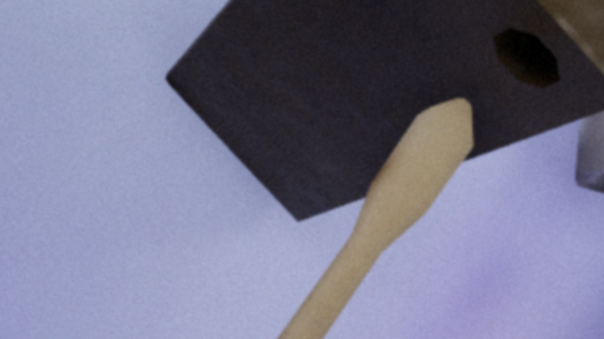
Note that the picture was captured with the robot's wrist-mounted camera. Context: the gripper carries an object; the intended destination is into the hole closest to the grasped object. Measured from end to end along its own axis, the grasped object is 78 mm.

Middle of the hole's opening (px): (526, 58)
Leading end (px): (462, 105)
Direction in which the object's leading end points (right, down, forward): [0.53, -0.62, 0.58]
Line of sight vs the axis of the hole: 54°
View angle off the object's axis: 49°

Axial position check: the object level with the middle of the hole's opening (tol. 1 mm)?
No
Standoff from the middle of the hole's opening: 3 mm
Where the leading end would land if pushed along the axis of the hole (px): (485, 79)
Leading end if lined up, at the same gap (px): (501, 85)
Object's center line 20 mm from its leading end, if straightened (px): (300, 285)

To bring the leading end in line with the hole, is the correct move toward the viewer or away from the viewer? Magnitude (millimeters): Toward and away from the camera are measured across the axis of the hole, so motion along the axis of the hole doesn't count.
Toward, 6 mm

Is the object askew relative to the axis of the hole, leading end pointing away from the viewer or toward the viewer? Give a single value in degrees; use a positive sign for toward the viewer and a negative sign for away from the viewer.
-10

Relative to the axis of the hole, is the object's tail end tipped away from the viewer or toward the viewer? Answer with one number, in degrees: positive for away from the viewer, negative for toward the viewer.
-10

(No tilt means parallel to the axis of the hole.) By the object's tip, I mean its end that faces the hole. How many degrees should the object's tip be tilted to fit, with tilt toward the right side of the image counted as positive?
6°
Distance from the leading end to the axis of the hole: 6 mm
